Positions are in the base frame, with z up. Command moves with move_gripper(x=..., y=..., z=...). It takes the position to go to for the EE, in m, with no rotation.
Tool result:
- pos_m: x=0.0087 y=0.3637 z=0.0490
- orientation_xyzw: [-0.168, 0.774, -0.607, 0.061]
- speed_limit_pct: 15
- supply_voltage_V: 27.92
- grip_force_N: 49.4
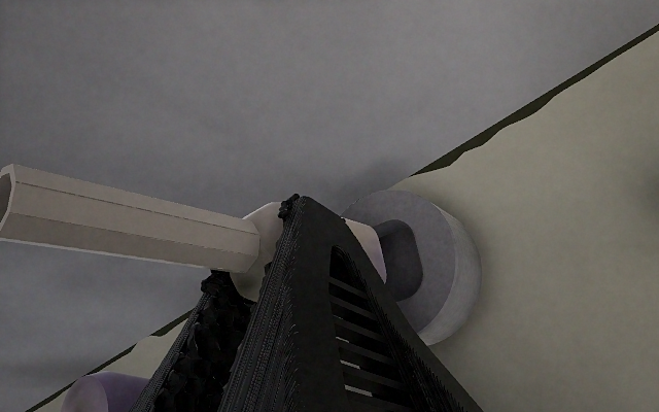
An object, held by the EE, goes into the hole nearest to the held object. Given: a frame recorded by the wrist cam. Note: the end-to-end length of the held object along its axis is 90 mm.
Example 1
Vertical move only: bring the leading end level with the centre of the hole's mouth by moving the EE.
move_gripper(x=0.0087, y=0.3637, z=0.0465)
